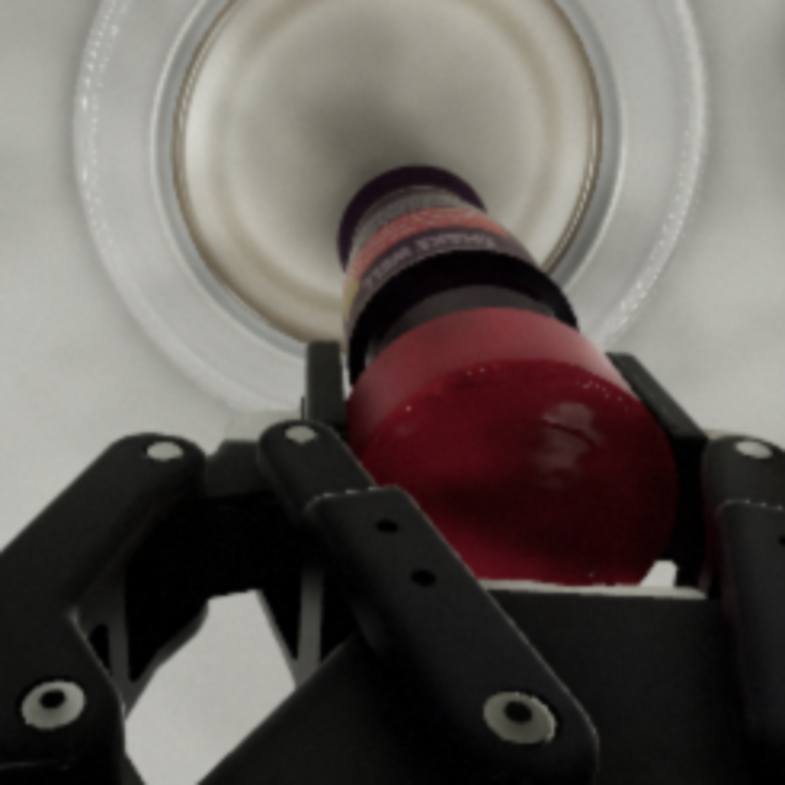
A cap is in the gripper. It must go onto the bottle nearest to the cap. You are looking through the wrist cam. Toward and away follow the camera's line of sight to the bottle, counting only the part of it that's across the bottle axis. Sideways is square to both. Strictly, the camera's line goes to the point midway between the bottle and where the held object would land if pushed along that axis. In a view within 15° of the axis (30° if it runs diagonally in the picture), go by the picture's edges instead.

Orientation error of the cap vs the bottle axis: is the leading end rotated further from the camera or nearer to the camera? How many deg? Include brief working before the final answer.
If it were straight, the cap would be seen about 31° from end-on
It's seen about 31° from end-on
Its back end leans 31 - 31 = 0°
Answer: 0°
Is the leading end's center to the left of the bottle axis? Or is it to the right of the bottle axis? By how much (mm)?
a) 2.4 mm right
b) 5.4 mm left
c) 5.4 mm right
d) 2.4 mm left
d
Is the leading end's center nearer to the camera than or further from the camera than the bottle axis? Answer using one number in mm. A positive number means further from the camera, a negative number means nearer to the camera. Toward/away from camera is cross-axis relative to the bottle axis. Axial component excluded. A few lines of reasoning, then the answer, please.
Leading end at (482, 443), bottle at (472, 383)
Gap along the axis ≈ 30.5 mm
Pushed straight on, it lands at (454, 369)
Its miss has a component of 19.6 px nearer to the camera
Scale that way ≈ 4.42 px/mm
Offset = 19.6 / 4.42 = 4.4 mm
Answer: -4.4
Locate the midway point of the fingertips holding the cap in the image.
(461, 386)
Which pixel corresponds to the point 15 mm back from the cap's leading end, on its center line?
(501, 491)
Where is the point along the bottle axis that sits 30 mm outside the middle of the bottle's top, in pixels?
(503, 458)
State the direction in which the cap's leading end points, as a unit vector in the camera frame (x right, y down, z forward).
[0.02, -0.37, 0.93]
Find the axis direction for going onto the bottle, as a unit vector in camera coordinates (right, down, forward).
[0.02, -0.37, 0.93]
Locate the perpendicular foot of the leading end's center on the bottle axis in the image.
(504, 459)
